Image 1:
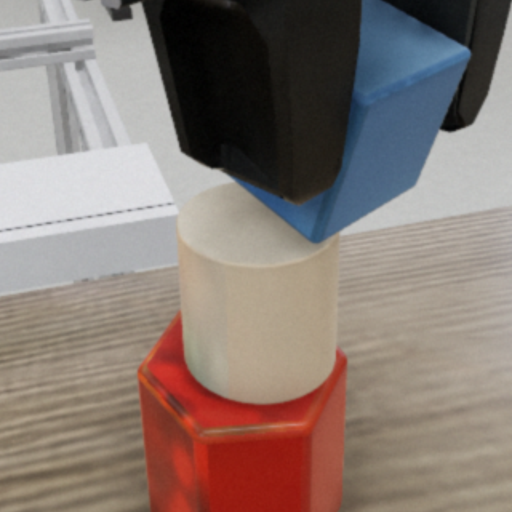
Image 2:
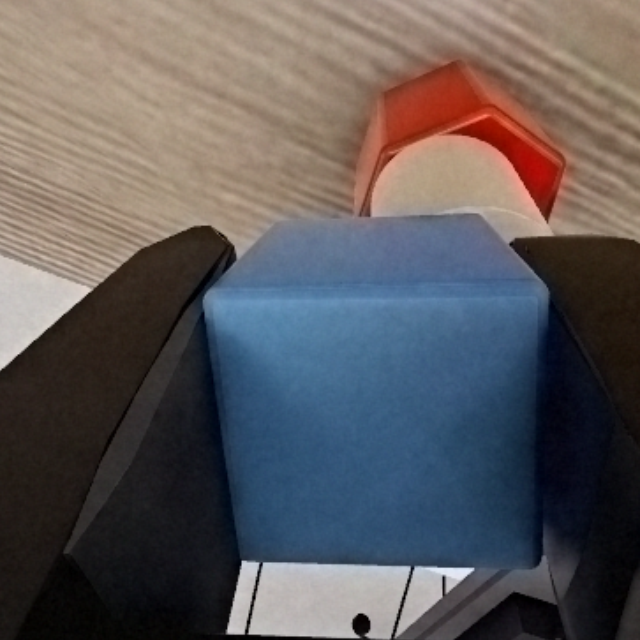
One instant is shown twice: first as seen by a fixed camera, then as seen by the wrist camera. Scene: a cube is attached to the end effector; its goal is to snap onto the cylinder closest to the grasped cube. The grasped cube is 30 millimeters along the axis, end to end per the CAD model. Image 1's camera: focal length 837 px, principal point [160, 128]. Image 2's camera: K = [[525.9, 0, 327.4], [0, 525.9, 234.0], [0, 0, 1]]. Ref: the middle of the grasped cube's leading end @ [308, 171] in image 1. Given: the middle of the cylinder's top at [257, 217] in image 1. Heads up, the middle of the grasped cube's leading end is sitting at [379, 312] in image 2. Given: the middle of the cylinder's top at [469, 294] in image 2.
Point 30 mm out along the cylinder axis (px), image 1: [254, 57]
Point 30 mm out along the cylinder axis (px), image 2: [518, 476]
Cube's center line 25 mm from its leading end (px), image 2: [377, 409]
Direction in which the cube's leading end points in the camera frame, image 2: [0.10, -0.23, 0.97]
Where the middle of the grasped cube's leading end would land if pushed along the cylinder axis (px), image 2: [379, 294]
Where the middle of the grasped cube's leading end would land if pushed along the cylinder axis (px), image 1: [308, 191]

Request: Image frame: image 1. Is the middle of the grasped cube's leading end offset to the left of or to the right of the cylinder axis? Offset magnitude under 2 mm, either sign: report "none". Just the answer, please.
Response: Right

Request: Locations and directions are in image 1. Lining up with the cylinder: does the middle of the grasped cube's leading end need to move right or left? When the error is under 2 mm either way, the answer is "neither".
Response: Left

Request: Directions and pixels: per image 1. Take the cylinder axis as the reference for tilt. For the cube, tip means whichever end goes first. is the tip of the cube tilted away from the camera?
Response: yes

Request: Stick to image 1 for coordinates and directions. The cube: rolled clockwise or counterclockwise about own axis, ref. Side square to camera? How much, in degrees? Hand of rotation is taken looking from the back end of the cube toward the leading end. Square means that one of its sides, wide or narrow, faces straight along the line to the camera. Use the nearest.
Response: Clockwise, 30.3°

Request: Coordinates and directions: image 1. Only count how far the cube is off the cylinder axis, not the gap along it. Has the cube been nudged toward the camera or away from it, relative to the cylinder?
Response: Away from it

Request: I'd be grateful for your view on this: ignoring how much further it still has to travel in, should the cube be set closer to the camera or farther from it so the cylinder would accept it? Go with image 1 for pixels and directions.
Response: closer

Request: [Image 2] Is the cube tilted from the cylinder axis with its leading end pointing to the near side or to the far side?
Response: Far side

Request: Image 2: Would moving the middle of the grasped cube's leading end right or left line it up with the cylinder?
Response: Right

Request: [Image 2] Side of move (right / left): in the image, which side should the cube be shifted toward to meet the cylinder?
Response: Right
